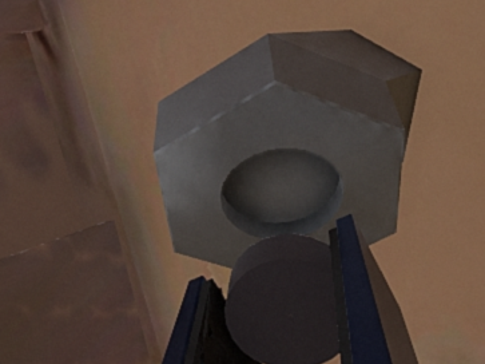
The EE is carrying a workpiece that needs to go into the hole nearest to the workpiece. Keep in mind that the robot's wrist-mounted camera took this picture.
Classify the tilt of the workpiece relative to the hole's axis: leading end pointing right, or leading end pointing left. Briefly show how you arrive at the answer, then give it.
Leading end at (291, 287)
10 mm back along its center line: (290, 314)
If it were straight, that would be at (295, 324)
The difference has a component of 3.8 px left
At about 4.72 px/mm, that's 3.8 / 4.72 = 0.8 mm
Its tail end leans asin(0.8 / 10) = 5° that way, so its leading end points right
=> Right

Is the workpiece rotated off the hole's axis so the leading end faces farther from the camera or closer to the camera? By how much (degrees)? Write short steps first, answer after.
If it were straight, the workpiece would be seen about 51° from end-on
It's seen about 35° from end-on
Its tail end leans 51 - 35 = 16° closer to the camera, so its leading end points farther from the camera
=> Farther, 16°
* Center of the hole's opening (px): (282, 196)
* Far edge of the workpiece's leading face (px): (296, 338)
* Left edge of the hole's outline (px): (220, 204)
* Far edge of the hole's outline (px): (287, 239)
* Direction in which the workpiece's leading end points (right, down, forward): [0.07, -0.35, 0.93]
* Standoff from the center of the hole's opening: 29.7 mm
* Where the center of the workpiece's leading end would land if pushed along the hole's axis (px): (279, 196)
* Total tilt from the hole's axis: 17°
